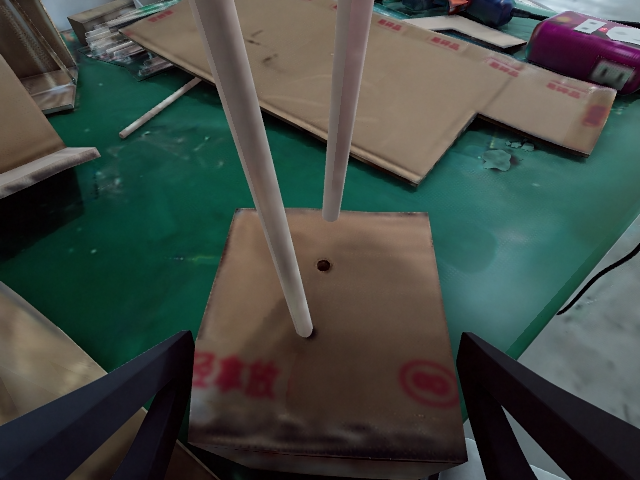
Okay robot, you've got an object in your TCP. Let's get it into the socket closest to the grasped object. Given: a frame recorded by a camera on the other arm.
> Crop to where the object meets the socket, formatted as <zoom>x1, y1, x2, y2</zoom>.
<zoom>240, 120, 480, 360</zoom>
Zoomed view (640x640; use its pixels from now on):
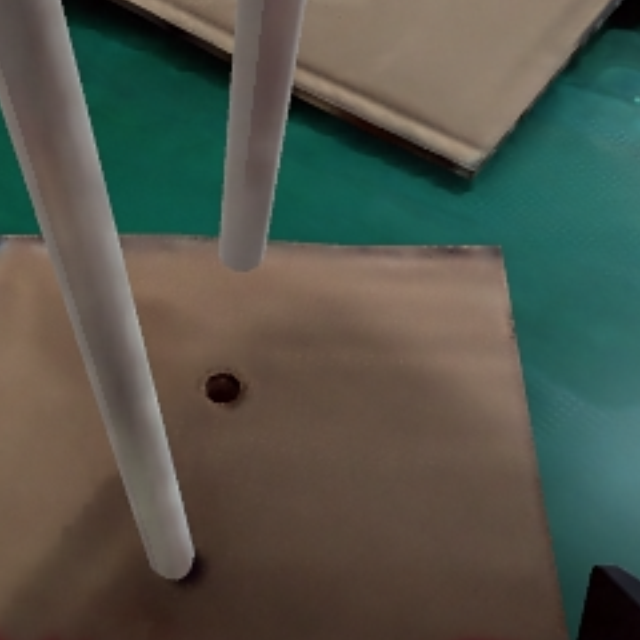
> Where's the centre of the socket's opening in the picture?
(222, 388)
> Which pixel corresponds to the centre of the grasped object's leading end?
(241, 254)
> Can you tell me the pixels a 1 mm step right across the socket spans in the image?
8.2
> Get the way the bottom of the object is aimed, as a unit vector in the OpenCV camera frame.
[-0.03, 0.41, 0.91]
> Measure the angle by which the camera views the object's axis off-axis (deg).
28°
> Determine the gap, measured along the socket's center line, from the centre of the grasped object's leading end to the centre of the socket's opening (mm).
22.9 mm
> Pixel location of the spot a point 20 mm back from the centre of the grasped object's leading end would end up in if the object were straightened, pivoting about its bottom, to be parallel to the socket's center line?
(240, 96)
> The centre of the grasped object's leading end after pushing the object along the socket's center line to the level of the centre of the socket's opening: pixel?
(241, 383)
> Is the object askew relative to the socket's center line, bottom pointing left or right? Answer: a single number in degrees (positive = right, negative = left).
-3
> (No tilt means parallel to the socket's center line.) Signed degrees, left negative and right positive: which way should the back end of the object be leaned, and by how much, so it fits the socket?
-3°
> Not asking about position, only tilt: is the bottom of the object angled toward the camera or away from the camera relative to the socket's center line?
away
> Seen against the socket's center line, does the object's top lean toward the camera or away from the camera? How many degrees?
toward, 15°
